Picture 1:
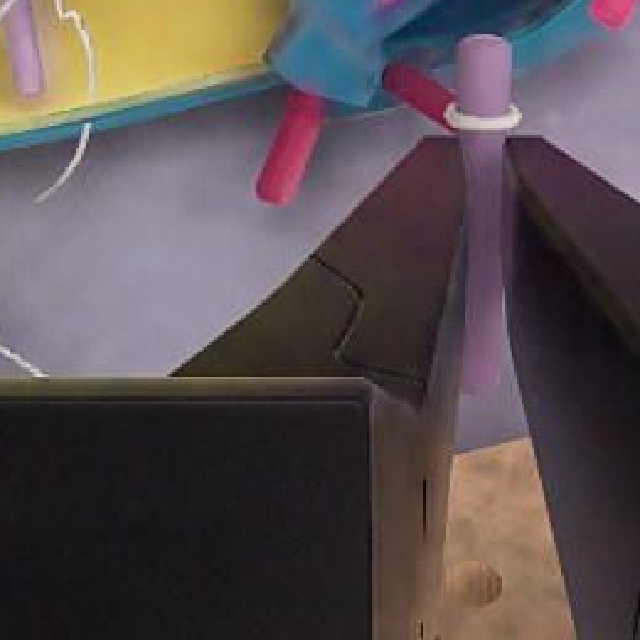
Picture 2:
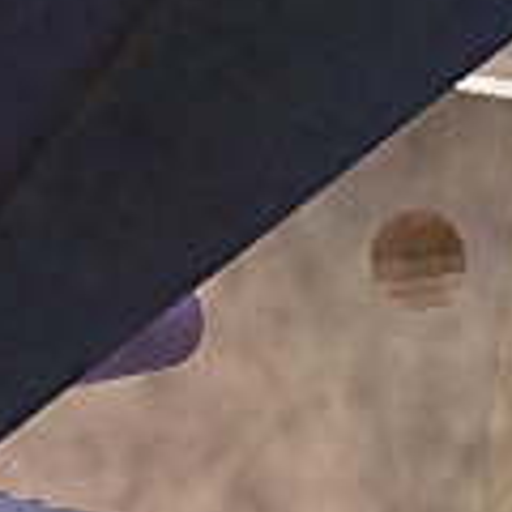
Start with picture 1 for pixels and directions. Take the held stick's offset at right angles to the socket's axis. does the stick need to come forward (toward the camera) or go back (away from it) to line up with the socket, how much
forward, 2 mm
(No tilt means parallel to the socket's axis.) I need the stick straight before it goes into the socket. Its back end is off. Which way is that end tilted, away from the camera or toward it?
Away from the camera.
